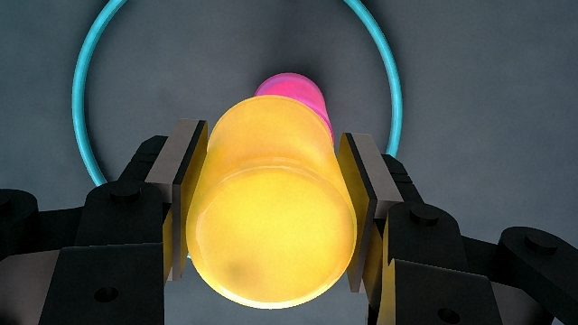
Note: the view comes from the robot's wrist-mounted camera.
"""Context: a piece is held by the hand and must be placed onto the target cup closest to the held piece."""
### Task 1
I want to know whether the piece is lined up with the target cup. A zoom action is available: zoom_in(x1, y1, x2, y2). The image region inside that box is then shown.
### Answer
zoom_in(110, 65, 370, 325)
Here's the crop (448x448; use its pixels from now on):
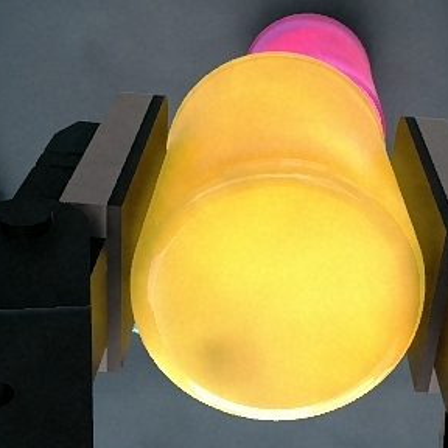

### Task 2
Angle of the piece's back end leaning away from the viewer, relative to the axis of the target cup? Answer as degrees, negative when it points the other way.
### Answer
0

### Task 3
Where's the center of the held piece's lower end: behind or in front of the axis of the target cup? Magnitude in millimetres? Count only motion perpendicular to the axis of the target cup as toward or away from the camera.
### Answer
3.9 mm in front

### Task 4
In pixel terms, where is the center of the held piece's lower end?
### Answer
(276, 158)

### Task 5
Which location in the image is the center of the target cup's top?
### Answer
(316, 137)

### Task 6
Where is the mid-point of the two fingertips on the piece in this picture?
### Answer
(278, 182)

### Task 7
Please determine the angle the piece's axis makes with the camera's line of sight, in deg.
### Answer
19

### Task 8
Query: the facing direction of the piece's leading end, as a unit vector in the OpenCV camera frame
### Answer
[-0.04, -0.33, 0.94]

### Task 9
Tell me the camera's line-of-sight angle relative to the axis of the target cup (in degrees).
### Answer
17

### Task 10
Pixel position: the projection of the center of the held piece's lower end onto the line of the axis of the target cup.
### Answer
(322, 176)

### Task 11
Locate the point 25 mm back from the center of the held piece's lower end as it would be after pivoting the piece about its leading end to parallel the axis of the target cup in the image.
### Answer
(276, 213)
